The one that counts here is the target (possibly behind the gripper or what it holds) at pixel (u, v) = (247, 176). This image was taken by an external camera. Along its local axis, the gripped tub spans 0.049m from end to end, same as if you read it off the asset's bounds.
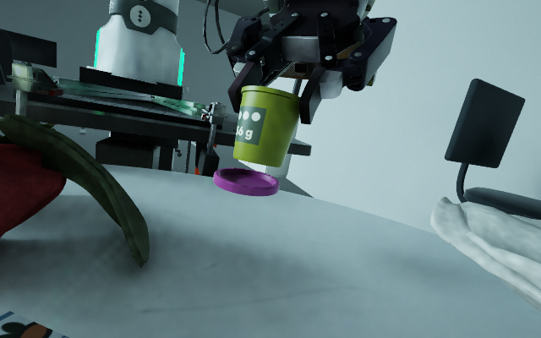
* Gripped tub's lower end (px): (257, 162)
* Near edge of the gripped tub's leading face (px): (257, 164)
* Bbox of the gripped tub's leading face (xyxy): [232, 157, 281, 167]
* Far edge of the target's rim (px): (249, 170)
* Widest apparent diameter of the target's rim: 56 px
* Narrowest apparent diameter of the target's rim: 15 px
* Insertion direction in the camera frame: [-0.18, 0.96, 0.21]
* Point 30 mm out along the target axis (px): (254, 137)
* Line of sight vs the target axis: 75°
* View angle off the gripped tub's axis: 87°
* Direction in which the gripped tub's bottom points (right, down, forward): [-0.20, 0.98, 0.08]
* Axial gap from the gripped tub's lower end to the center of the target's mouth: 0.012 m
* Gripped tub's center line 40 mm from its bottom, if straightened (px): (267, 107)
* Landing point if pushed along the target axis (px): (254, 178)
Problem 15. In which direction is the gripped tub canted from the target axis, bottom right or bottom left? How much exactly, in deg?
Left, 2°
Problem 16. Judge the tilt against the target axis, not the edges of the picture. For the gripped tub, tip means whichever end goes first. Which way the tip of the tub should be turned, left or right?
It should be turned to the right.
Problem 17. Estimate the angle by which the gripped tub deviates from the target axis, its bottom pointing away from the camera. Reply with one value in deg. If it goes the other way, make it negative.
-8
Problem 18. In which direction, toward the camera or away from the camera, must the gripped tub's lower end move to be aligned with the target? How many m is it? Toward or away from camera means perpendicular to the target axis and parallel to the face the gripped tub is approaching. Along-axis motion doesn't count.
Can't tell exactly from this view: somewhere between 0.004 m toward and 0.008 m away. A closer look or another angle would help.
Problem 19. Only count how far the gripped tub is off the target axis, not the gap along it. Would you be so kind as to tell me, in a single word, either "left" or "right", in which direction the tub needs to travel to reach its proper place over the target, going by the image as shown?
left
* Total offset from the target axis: 0.005 m
